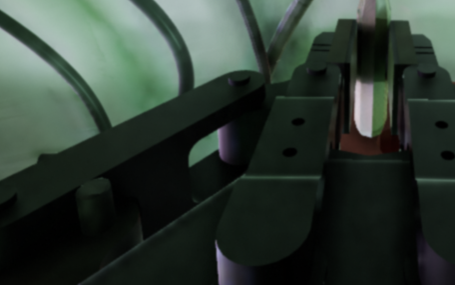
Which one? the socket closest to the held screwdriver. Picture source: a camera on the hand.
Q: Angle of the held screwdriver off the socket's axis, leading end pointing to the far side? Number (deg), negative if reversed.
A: -2

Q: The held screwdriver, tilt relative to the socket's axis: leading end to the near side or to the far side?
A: near side

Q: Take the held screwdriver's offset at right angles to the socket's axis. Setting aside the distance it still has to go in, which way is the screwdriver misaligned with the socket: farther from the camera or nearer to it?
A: Farther

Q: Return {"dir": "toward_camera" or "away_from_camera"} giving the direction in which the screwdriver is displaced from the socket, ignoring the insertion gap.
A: {"dir": "away_from_camera"}

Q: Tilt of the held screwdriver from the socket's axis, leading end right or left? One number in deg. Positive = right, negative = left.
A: -1

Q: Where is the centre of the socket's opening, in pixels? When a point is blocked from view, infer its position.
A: (393, 141)

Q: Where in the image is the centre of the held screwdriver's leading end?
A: (370, 127)

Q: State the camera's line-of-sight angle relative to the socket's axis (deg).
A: 46

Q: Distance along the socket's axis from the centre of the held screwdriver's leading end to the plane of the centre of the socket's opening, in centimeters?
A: 0.30 cm

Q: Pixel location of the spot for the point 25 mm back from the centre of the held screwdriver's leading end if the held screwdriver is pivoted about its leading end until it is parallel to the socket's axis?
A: (369, 71)

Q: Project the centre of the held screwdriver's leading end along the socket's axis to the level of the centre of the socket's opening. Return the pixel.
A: (370, 133)

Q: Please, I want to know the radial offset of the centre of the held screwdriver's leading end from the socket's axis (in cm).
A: 0.97
